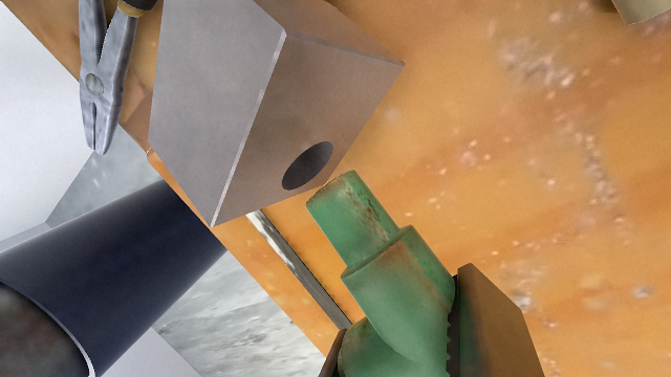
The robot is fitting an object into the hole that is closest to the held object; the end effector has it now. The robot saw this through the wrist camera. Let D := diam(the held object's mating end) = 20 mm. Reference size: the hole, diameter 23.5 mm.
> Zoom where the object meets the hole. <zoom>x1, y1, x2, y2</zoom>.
<zoom>190, 17, 550, 377</zoom>
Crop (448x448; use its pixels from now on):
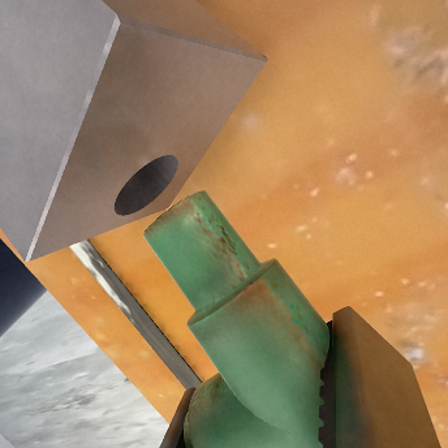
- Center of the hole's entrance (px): x=147, y=186
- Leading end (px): x=174, y=212
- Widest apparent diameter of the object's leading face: 77 px
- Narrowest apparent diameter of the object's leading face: 14 px
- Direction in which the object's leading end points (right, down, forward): [-0.59, -0.79, 0.16]
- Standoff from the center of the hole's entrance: 13 mm
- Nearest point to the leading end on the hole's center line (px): x=177, y=218
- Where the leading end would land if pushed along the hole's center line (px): x=142, y=178
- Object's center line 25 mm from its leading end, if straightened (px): x=242, y=286

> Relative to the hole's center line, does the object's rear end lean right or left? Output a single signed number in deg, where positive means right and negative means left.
-6

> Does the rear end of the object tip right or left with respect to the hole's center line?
Left

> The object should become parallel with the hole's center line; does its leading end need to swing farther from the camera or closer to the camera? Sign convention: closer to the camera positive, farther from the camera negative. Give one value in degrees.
-6

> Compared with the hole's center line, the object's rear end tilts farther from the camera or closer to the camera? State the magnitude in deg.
6° farther

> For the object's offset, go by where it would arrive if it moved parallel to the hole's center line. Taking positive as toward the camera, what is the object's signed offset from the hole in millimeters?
+7 mm
